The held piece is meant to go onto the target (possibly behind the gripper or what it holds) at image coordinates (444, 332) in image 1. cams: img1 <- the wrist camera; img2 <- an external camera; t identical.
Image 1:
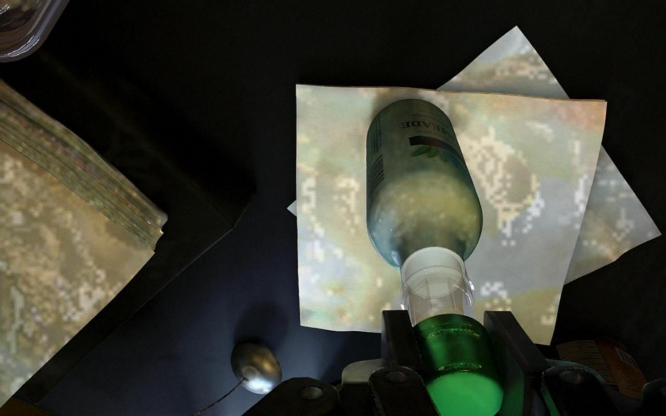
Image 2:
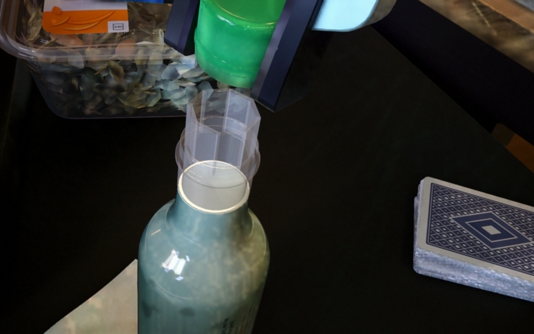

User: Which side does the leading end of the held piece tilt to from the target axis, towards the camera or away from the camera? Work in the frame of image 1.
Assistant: Towards
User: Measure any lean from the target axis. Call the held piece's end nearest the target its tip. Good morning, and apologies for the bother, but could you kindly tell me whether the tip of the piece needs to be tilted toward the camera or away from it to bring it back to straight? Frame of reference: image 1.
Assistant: Away
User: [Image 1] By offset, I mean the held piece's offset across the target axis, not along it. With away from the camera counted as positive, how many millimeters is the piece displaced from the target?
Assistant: -7.6 mm
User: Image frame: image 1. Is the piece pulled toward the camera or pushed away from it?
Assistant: pulled
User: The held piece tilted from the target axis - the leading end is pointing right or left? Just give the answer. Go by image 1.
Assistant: Left
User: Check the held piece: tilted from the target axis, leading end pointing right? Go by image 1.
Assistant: No
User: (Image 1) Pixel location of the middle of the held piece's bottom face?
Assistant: (445, 345)
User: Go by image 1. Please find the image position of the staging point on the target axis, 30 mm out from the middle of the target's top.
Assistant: (456, 408)
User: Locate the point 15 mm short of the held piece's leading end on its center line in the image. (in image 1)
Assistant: (455, 387)
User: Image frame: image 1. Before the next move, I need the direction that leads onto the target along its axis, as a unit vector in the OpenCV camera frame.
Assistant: [0.05, -0.49, 0.87]
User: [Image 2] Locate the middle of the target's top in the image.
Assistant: (224, 110)
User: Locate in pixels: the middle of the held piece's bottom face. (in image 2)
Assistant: (240, 56)
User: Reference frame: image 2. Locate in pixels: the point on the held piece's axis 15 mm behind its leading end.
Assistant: (249, 10)
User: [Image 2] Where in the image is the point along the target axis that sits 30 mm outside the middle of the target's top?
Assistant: (236, 17)
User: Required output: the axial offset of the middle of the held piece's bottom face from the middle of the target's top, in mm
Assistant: 13.7 mm
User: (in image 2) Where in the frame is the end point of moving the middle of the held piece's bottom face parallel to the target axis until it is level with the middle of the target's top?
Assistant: (235, 95)
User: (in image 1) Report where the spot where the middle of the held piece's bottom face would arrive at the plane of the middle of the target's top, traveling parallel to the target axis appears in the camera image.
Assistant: (439, 314)
